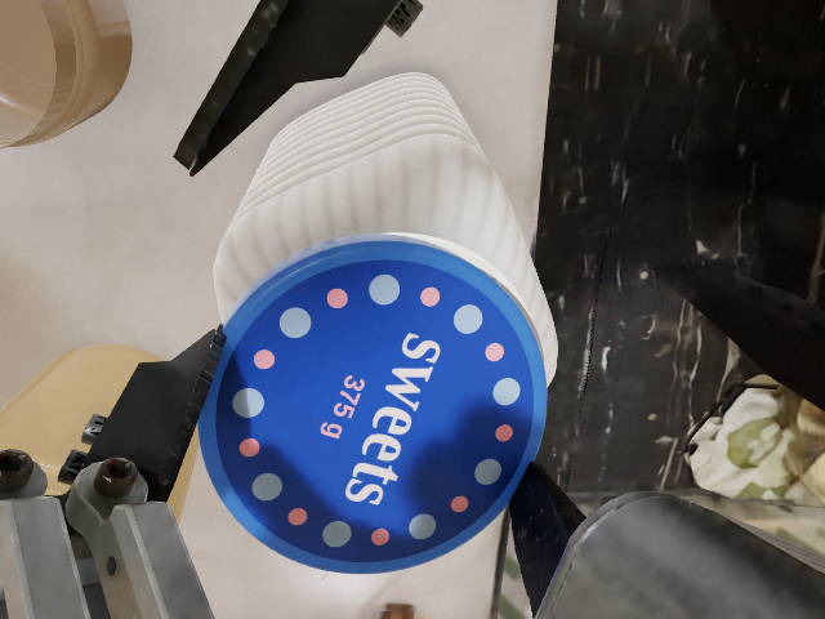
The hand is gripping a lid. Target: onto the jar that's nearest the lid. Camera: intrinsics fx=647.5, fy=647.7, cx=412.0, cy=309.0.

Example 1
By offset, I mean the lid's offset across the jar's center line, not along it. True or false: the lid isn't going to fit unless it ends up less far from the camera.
False

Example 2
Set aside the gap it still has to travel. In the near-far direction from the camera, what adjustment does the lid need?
Move it farther from the camera.

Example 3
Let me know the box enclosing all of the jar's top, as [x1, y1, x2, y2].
[247, 251, 546, 502]

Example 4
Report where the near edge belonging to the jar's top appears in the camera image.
(393, 248)

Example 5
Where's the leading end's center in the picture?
(375, 400)

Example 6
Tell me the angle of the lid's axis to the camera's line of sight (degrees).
22 degrees

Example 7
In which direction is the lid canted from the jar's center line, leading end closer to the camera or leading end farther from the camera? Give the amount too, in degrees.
Farther, 14 degrees

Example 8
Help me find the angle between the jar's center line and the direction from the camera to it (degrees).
34 degrees

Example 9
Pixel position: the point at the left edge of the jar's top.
(245, 394)

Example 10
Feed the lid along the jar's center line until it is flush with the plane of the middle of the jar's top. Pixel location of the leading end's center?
(374, 373)

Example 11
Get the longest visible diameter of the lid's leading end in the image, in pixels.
335 px

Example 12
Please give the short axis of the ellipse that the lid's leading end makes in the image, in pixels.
310 px

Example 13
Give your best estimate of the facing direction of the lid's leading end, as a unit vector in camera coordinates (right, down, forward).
[-0.19, -0.22, 0.96]

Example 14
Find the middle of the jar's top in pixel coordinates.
(397, 389)
